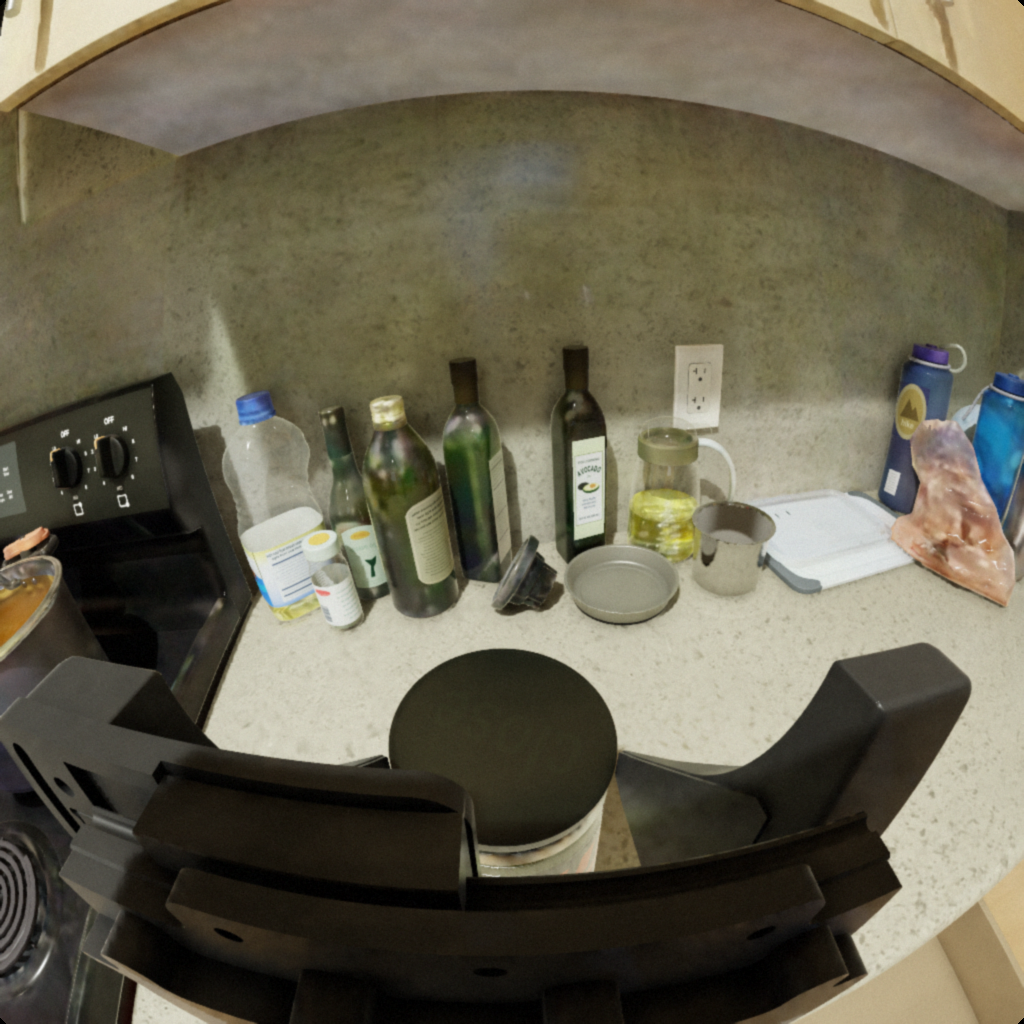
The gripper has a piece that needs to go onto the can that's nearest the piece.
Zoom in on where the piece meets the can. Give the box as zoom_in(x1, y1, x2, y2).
zoom_in(350, 610, 740, 1000)
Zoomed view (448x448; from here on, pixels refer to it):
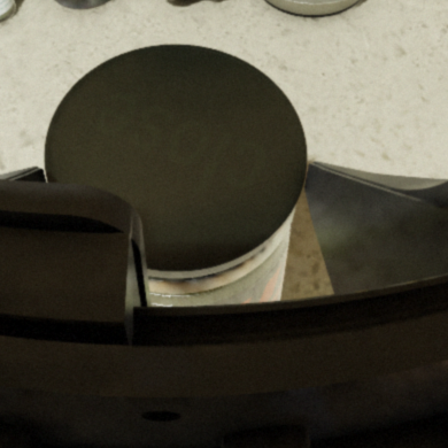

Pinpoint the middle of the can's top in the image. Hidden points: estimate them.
[177, 176]

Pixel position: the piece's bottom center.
[175, 157]

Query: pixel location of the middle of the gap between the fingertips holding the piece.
[175, 181]

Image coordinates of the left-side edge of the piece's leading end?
[48, 169]

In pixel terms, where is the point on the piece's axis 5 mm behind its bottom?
[175, 150]

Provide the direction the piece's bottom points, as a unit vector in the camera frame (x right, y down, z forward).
[-0.01, 0.81, 0.59]

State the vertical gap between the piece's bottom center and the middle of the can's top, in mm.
8.1

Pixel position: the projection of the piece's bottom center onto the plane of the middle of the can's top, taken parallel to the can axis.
[178, 172]

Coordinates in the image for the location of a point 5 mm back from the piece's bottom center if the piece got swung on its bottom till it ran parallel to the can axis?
[174, 148]

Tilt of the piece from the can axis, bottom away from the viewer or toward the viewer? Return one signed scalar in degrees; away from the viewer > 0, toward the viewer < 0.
8

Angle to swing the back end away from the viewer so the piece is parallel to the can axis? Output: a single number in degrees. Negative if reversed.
8

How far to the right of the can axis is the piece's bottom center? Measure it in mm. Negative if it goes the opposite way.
0.5

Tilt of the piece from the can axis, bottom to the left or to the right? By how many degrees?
4 degrees left

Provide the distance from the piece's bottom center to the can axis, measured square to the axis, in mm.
1.6
